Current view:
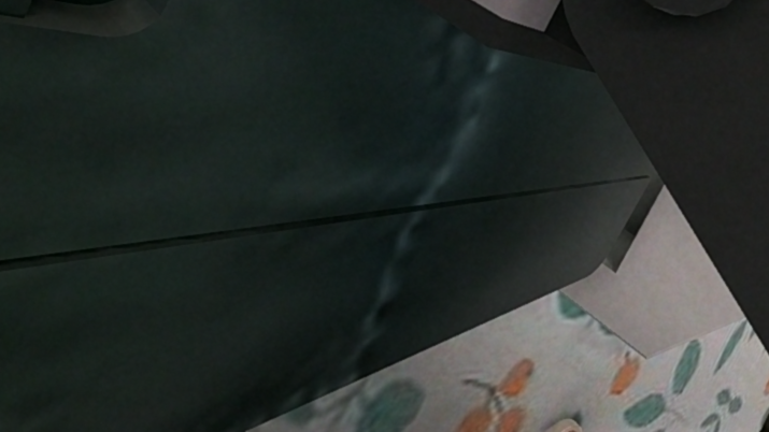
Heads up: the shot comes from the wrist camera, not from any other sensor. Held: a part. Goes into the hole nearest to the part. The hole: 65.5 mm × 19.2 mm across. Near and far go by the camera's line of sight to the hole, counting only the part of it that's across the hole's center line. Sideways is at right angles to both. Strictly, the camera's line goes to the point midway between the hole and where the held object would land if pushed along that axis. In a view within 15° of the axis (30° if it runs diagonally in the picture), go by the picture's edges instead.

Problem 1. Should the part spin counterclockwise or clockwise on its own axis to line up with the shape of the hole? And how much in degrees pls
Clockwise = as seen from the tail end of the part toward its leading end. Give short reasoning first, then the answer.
Across its leading end, its midline runs from (581, 245) to (679, 70)
Matched to the hole, that would run from (582, 245) to (679, 70)
So it's rolled about 0°
=> 0°
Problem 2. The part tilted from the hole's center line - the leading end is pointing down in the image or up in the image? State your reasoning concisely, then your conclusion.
Leading end at (629, 159)
50 mm back along its center line: (536, 165)
If it were straight, that would be at (553, 202)
The difference has a component of 40.8 px up in the image
At about 5.15 px/mm, that's 40.8 / 5.15 = 7.9 mm
Its tail end leans asin(7.9 / 50) = 9° that way, so its leading end points down in the image
=> down
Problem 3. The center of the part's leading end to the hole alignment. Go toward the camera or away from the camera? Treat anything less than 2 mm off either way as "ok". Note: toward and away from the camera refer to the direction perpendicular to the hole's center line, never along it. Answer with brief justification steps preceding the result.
Leading end at (629, 159), hole at (639, 156)
Gap along the axis ≈ 3.6 mm
Pushed straight in, it lands at (633, 157)
Its miss has a component of 5.0 px away from the camera
Scale that way ≈ 3.37 px/mm
Offset = 5.0 / 3.37 = 1.5 mm
=> ok
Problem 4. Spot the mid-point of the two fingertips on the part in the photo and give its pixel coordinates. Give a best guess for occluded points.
(166, 176)
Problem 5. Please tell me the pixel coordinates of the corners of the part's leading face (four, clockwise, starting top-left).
(656, 57), (704, 84), (603, 263), (561, 228)
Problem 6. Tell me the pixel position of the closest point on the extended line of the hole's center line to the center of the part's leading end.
(635, 159)
